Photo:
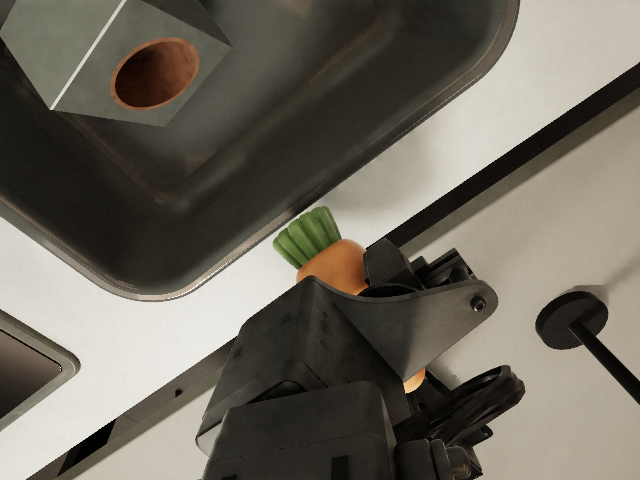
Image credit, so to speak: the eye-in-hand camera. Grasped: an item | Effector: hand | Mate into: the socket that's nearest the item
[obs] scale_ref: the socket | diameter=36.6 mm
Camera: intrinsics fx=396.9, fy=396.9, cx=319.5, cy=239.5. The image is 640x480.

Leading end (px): (294, 219)
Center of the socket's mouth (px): (157, 76)
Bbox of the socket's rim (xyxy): [115, 41, 195, 107]
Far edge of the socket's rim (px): (173, 96)
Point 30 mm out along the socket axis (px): (196, 131)
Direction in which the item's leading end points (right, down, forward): [-0.58, -0.81, 0.10]
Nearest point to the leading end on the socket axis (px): (266, 228)

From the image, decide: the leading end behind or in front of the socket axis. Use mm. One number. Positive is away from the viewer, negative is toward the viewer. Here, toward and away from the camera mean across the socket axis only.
21.2

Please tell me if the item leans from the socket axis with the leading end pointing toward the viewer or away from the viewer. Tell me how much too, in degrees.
0.3° away
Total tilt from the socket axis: 0.6°
